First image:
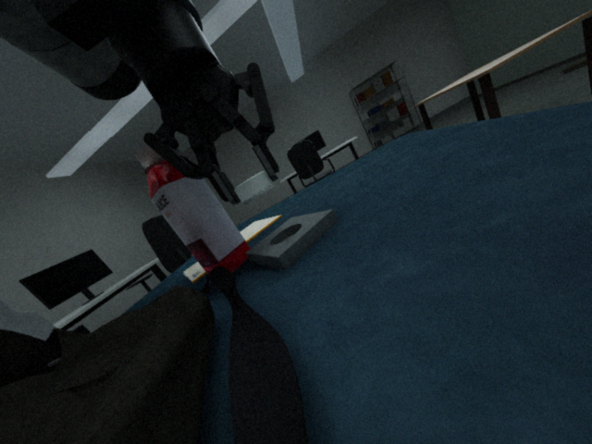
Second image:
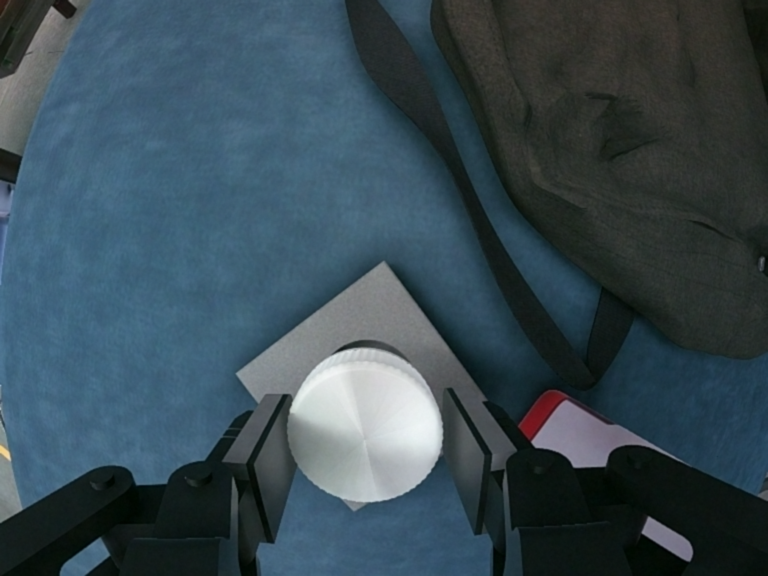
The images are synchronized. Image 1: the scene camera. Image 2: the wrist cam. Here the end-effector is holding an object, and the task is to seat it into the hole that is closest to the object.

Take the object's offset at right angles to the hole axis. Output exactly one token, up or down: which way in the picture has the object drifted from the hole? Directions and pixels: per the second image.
up
